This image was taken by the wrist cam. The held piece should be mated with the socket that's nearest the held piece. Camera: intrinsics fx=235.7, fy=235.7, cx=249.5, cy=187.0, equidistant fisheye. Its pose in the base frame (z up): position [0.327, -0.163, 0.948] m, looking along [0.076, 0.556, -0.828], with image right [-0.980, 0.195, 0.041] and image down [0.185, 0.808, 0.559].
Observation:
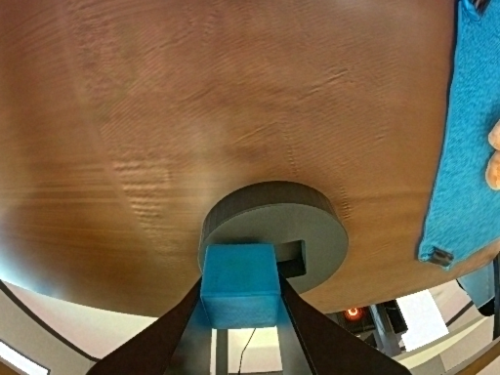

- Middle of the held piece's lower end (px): [241, 264]
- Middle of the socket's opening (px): [275, 264]
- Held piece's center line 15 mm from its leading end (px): [241, 288]
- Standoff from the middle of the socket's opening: 9.0 mm
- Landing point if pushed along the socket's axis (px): [240, 250]
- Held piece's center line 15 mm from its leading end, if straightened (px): [241, 290]
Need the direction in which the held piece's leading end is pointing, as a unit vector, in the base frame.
[0.01, 0.09, -1.00]
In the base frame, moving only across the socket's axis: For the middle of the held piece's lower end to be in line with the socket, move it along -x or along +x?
-x
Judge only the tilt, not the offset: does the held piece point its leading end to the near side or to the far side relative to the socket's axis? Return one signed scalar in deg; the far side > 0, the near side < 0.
5
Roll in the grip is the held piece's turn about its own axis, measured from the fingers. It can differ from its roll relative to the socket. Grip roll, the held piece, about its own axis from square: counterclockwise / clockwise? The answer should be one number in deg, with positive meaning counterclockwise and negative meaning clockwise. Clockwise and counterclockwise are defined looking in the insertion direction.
-1
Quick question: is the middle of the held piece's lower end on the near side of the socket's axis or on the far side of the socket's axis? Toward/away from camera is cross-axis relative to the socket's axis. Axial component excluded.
Near side
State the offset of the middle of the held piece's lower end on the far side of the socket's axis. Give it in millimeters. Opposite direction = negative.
-14.5
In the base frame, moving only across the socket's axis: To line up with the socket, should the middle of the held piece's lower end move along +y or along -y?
+y
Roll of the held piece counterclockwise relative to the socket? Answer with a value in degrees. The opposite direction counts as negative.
-10
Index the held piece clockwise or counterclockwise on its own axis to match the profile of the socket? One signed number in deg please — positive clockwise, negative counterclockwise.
-10
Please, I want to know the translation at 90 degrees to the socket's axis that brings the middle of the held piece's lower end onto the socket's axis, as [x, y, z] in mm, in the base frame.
[-15.8, 16.4, 0.0]
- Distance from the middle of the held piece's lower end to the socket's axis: 22.7 mm
